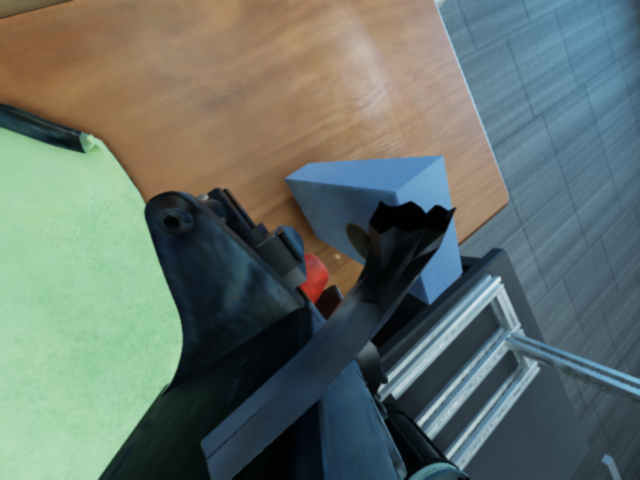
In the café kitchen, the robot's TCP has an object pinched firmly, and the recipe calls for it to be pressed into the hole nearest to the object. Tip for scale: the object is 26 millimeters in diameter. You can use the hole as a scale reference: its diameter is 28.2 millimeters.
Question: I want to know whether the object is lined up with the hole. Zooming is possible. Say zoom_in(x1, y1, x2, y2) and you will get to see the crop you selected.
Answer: zoom_in(280, 170, 420, 310)
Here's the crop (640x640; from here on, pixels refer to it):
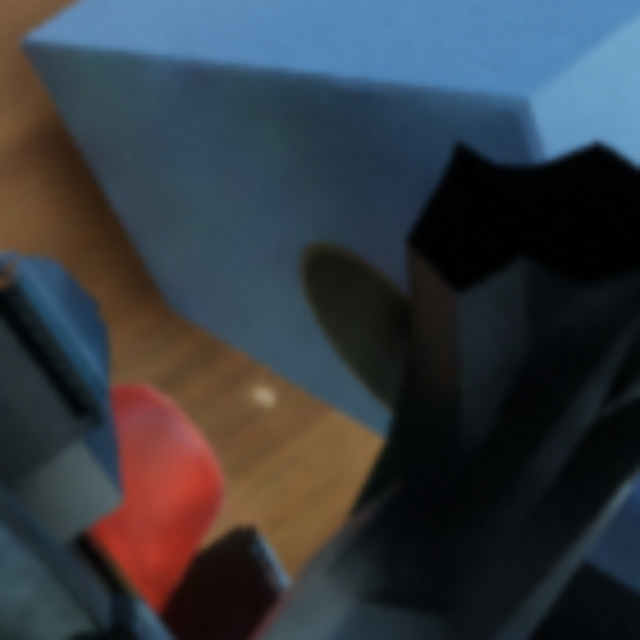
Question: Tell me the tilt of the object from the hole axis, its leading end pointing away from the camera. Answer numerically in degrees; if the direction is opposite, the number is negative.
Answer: 1
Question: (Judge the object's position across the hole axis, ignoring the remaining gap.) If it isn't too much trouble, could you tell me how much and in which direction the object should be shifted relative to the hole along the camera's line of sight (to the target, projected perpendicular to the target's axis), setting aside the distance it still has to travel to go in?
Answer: 6.6 mm away from the camera
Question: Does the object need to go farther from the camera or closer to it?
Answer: Farther from the camera, by 6.6 mm.
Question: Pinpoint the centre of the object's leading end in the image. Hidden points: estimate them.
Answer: (190, 429)
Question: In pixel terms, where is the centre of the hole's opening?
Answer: (383, 346)
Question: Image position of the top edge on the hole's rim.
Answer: (310, 257)
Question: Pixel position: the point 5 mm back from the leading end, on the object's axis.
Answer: (155, 457)
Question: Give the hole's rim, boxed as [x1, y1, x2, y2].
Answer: [306, 251, 470, 438]
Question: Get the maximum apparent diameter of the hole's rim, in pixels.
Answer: 235 px
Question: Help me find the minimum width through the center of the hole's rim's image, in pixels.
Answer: 85 px
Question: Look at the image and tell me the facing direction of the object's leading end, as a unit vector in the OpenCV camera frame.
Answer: [0.77, -0.59, 0.24]
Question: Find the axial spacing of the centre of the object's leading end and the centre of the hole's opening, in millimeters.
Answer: 26.2 mm
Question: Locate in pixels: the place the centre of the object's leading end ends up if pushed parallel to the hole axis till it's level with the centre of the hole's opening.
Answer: (365, 292)
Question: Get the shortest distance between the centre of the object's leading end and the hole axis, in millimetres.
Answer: 9.1 mm
